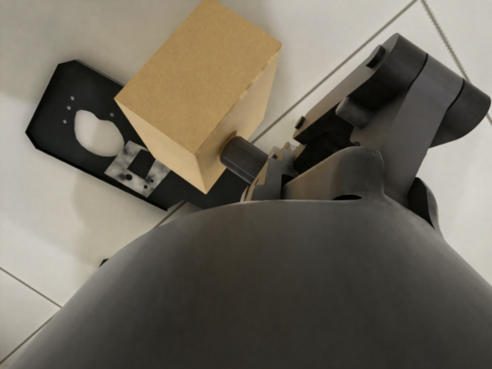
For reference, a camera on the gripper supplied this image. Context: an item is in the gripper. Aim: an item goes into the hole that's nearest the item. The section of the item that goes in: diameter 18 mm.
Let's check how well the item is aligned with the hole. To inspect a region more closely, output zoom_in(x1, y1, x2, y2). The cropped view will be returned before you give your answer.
zoom_in(170, 100, 270, 200)
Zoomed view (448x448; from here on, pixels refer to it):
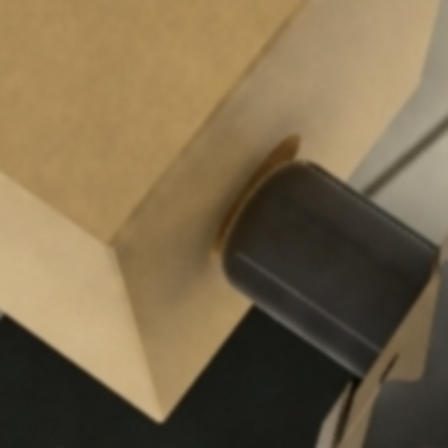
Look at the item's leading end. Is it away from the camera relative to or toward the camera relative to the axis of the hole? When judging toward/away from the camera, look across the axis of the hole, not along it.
toward
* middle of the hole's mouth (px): (255, 197)
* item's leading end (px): (251, 210)
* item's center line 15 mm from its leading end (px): (353, 279)
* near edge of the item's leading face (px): (238, 201)
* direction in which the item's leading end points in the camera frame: [-0.82, -0.57, 0.11]
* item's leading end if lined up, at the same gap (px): (264, 204)
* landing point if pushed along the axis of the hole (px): (241, 203)
